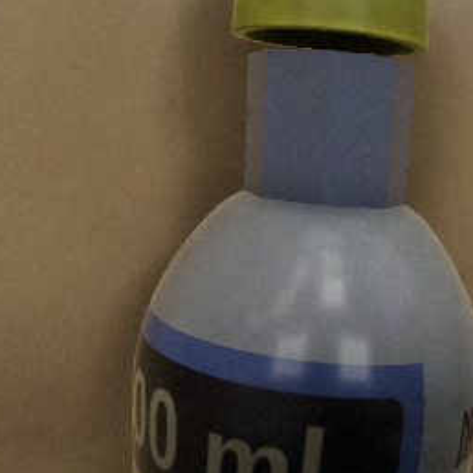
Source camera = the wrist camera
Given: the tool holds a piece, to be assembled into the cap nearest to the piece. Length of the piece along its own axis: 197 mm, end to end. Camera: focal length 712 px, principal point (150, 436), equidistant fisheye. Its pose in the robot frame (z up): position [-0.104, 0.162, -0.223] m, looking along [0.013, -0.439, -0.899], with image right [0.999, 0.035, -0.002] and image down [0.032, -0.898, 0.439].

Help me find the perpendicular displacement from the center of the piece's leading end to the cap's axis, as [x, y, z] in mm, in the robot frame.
[-0.1, 0.0, -1.6]
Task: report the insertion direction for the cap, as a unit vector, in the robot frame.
[0.00, 1.00, 0.00]
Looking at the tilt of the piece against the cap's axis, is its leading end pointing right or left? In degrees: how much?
left, 1 deg
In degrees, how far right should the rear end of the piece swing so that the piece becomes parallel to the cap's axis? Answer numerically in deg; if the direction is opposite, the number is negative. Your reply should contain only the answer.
-1
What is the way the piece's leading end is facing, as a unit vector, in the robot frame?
[-0.02, 1.00, 0.00]
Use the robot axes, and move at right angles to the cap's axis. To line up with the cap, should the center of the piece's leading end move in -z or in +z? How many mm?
-z, 1.6 mm
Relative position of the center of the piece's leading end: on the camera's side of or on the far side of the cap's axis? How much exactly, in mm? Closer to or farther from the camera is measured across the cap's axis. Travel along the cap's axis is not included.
Hard to tell from this view: somewhere between 4.0 mm to the camera's side and 8.0 mm to the far side. I'd look again from closer, or from another side.
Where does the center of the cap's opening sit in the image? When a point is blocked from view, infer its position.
(329, 41)
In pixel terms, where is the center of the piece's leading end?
(331, 58)
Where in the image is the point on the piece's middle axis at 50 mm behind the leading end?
(313, 335)
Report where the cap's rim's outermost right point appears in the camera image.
(415, 52)
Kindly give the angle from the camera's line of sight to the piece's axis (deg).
85 deg
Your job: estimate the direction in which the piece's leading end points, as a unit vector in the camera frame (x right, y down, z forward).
[0.01, -0.90, -0.43]
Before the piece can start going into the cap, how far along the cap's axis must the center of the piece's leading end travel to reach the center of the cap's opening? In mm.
3.1 mm
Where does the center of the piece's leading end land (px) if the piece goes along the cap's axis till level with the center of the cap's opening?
(332, 41)
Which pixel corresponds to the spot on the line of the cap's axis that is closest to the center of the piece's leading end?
(328, 58)
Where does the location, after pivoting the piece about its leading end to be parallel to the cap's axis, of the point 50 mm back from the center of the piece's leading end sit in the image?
(306, 334)
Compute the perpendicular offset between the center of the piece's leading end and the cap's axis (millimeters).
1.6 mm
